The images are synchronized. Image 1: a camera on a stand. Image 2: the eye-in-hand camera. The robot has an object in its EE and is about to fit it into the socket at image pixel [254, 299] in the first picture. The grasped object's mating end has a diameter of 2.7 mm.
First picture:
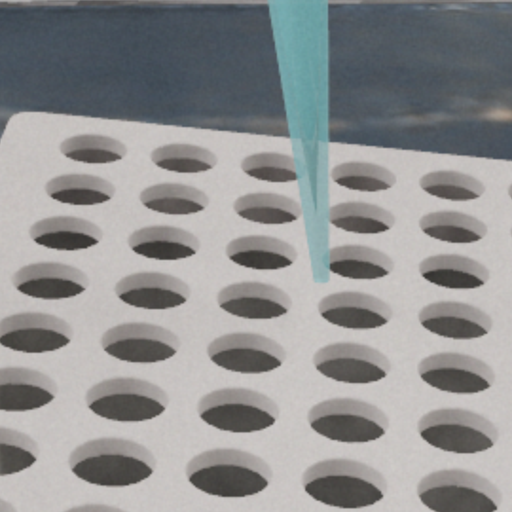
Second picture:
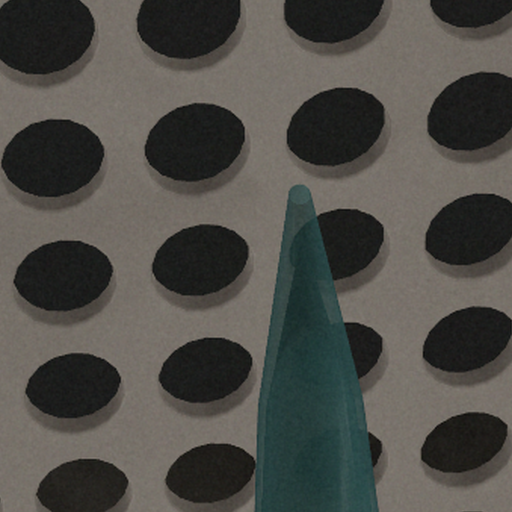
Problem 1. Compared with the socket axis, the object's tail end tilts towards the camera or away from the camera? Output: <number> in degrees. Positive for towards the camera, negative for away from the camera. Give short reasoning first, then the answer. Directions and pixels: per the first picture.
If it were straight, the object would be seen about 61° from end-on
It's seen about 70° from end-on
Its tail end leans 70 - 61 = 9° away from the camera, so its leading end points towards the camera
Answer: -9
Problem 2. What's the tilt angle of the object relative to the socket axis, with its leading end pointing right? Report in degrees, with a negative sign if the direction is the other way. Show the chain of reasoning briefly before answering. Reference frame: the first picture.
Leading end at (321, 280)
20 mm back along its center line: (305, 86)
If it were straight, that would be at (338, 98)
The difference has a component of 33.0 px left
At about 10.34 px/mm, that's 33.0 / 10.34 = 3.2 mm
Its tail end leans asin(3.2 / 20) = 9° that way, so its leading end points right
Answer: 9
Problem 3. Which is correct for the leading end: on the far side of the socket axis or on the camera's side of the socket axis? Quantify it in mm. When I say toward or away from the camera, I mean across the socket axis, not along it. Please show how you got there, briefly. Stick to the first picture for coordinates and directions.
The first picture: leading end at (321, 280), socket at (254, 299)
The second picture: leading end at (299, 194), socket at (197, 150)
Let g be the gap along the axis, d the offset away from the first picture's camera, and s the offset to the right in the first picture
s ≈ 6.8 mm
In the first picture it looks 2.4 mm out along the axis: 0.87 g + 0.5 d - 0.01 s = 2.4
In the second picture it looks 5.1 mm out along the axis: 0.53 g - 0.84 d + 0.15 s = 5.1
Solving: g = 4.1 mm, d = -2.3 mm
Answer: 2.3 mm to the camera's side
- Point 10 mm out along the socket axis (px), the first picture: (260, 213)
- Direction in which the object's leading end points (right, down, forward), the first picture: [0.05, 0.88, 0.46]
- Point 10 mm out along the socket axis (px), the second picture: (218, 224)
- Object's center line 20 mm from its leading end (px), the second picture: (306, 320)
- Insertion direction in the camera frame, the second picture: [-0.11, -0.50, 0.86]
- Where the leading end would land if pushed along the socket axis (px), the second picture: (289, 164)
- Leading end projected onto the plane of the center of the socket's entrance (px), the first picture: (318, 315)
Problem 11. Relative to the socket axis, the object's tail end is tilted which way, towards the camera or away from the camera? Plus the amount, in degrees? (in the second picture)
11° towards
